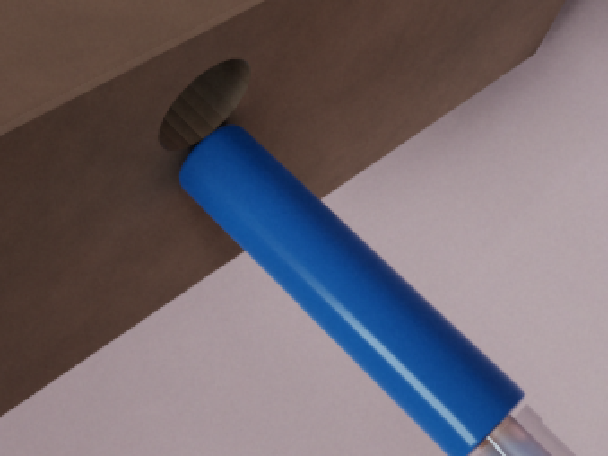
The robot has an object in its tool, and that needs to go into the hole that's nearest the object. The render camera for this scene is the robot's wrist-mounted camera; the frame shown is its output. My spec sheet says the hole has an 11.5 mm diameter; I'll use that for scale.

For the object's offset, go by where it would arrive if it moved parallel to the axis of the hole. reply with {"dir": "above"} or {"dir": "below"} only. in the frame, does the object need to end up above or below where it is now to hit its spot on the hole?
{"dir": "above"}

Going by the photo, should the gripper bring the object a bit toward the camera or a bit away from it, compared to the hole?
A bit toward the camera, 8.0 mm.

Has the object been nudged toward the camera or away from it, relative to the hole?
Away from it

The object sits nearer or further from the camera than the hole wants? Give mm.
Further, 8.0 mm.
